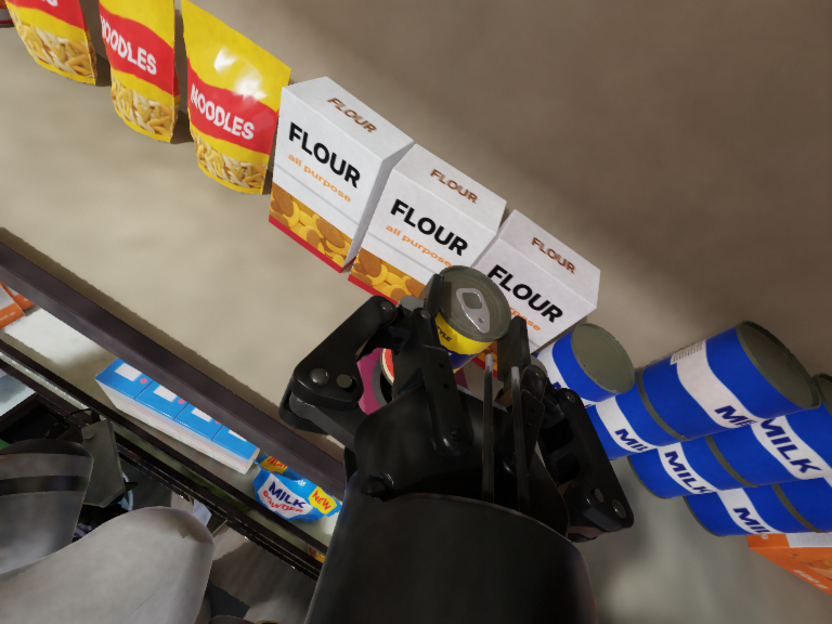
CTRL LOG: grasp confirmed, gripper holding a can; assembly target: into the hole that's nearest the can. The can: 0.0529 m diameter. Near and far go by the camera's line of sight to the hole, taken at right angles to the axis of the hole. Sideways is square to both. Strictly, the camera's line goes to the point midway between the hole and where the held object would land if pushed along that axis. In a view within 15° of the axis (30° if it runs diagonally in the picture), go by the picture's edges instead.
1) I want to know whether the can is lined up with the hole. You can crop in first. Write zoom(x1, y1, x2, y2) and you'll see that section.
zoom(350, 260, 540, 450)
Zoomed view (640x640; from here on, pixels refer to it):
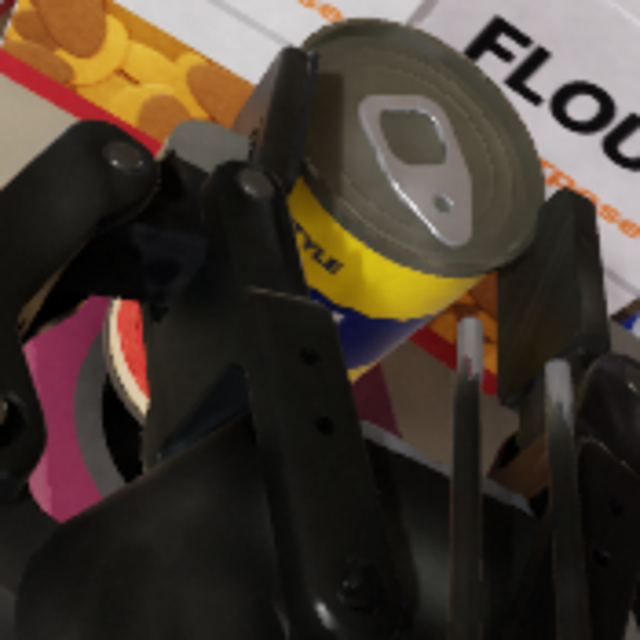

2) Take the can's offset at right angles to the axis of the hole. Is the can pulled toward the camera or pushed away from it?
pushed

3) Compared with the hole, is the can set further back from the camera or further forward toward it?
Further back

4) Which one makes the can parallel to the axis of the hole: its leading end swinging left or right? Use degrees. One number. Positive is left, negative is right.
-0.9

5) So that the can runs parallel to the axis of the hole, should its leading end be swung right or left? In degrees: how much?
Right, 0.9 degrees
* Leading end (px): [209, 352]
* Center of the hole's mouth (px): [211, 421]
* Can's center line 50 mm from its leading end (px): [308, 250]
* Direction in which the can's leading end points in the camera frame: [-0.41, 0.53, 0.74]
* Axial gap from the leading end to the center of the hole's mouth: 7.2 mm
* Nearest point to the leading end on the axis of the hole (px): [223, 409]
